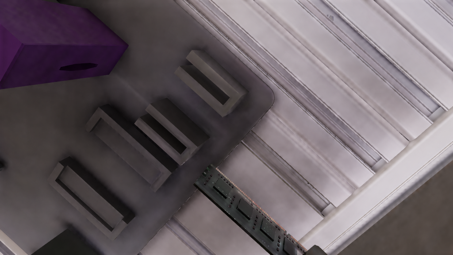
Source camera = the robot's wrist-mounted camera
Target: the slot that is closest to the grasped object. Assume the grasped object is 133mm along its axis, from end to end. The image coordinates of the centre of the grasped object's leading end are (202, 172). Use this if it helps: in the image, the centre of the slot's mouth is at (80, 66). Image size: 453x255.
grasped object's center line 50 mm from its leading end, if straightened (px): (279, 241)
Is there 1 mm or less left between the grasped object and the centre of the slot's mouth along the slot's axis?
no
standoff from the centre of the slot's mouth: 81.3 mm
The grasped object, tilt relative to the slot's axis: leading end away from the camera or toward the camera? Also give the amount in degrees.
0°
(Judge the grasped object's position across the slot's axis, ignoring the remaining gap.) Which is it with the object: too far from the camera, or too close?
Too close to the camera, 3.0 mm.
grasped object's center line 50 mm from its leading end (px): (279, 241)
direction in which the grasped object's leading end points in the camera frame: [-0.75, -0.66, 0.02]
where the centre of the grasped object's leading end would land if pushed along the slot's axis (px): (79, 63)
